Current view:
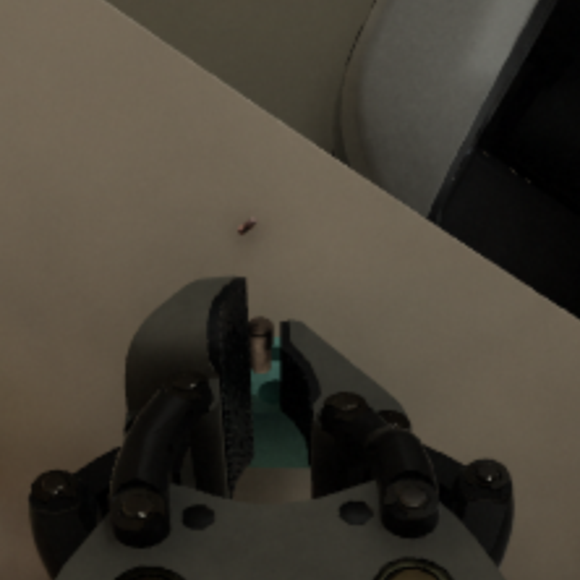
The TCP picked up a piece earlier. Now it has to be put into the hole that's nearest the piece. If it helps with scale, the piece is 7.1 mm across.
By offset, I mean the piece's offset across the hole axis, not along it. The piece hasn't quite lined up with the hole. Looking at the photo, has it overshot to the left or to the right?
It has overshot to the left.
